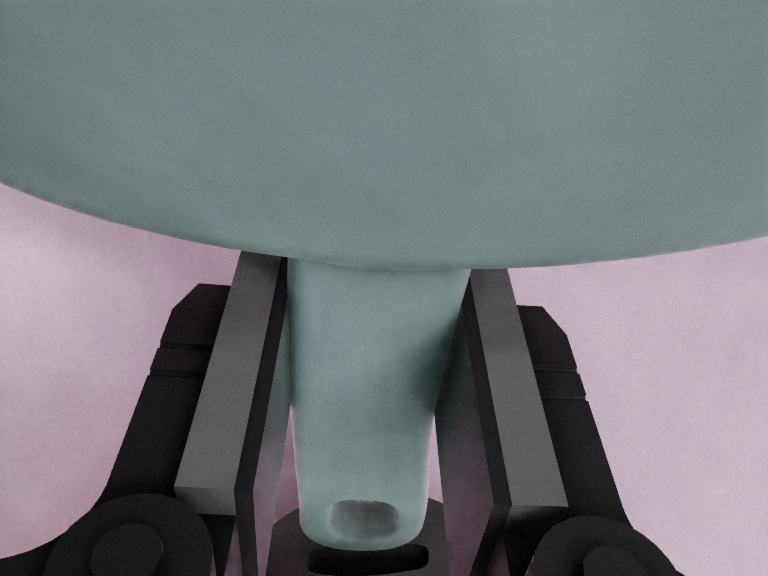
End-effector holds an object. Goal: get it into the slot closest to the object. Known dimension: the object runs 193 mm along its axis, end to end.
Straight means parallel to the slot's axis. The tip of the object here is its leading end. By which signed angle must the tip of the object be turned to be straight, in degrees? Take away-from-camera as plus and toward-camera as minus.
-32°

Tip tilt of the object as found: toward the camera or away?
As found, the tip is tilted 32° away from the camera.

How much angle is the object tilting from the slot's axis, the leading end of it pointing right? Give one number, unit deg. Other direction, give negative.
-1

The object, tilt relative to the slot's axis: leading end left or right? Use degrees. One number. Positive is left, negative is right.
1

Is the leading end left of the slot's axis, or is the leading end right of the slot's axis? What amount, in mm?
left, 1 mm

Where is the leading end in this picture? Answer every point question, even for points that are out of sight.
(363, 532)

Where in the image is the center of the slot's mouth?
(367, 559)

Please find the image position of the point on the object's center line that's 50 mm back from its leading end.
(363, 386)

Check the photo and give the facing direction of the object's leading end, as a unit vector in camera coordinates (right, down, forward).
[-0.02, 0.67, 0.74]

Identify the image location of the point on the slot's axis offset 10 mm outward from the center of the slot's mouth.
(365, 514)

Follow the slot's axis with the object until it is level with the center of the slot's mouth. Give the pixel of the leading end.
(365, 560)

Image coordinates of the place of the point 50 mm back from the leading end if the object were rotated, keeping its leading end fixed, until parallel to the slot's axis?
(348, 281)
